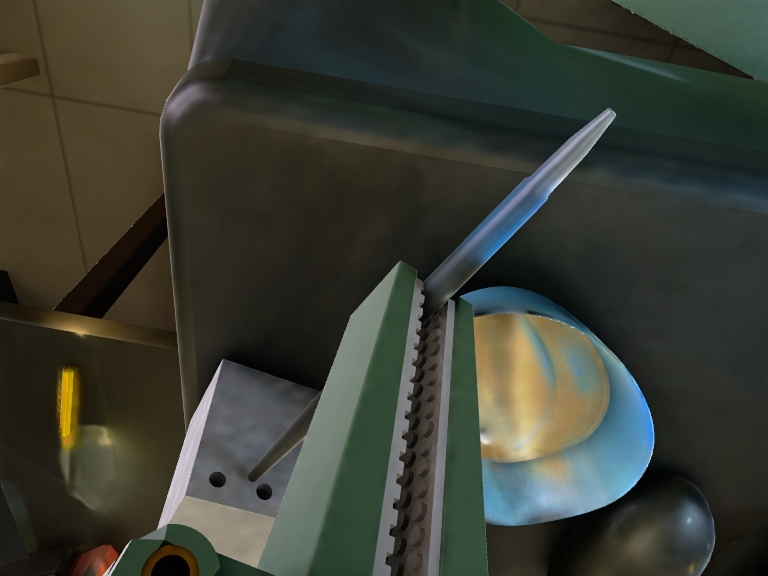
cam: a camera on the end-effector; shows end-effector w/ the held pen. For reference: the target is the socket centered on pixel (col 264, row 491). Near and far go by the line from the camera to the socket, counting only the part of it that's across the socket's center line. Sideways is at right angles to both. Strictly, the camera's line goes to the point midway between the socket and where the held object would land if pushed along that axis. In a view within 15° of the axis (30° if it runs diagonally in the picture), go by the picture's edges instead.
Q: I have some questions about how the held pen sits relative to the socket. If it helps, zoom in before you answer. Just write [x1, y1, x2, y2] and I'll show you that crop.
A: [200, 430, 310, 540]
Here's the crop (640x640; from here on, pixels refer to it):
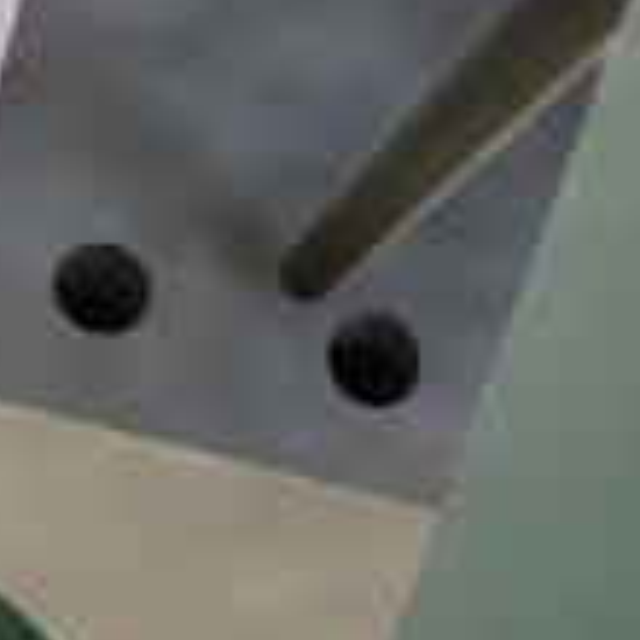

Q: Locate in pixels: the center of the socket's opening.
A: (374, 359)

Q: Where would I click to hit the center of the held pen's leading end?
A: (302, 277)

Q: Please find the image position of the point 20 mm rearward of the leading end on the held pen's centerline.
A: (448, 129)

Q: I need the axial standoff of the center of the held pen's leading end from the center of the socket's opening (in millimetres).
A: 1.4

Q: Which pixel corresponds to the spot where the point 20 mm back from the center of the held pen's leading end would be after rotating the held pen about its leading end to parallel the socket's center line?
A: (431, 89)

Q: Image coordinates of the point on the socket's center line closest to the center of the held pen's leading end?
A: (383, 347)

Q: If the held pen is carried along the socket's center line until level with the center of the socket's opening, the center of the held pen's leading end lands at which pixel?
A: (294, 289)

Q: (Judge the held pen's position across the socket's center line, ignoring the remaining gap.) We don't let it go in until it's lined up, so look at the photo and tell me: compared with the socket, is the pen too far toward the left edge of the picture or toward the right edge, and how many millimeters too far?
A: Toward the left edge, 6.2 mm

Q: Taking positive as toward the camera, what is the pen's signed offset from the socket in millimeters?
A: -0.7 mm

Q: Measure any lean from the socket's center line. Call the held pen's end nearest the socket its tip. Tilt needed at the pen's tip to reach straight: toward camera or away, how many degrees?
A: Toward, 4°

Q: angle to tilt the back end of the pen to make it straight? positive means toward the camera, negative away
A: -4°
